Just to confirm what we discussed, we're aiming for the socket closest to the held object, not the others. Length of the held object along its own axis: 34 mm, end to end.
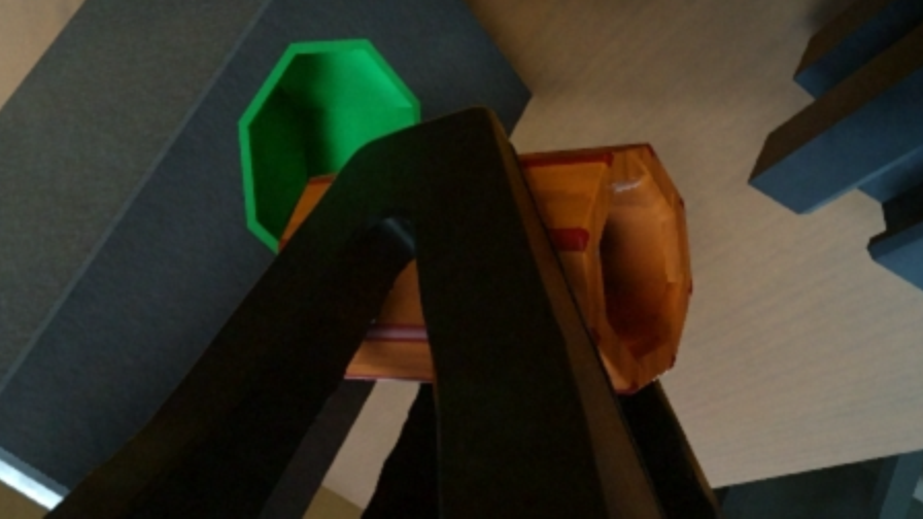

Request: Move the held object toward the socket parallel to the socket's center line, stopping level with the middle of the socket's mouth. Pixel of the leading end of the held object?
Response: (324, 267)

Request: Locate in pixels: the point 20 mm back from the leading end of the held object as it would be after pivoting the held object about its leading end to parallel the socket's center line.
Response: (489, 290)

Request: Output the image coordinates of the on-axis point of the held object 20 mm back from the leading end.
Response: (508, 267)

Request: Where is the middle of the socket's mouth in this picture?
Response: (339, 160)

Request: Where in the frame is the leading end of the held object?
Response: (348, 270)

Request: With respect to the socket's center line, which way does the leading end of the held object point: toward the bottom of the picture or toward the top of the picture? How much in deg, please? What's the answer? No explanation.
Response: 6° down

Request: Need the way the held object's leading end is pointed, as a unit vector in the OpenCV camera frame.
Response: [-0.80, 0.04, 0.60]

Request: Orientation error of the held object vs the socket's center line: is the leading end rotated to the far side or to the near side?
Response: Near side

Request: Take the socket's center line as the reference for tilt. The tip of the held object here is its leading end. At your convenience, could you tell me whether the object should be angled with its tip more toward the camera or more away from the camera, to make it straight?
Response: Away

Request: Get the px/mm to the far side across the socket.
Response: 7.0

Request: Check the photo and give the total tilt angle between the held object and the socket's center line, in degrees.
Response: 10
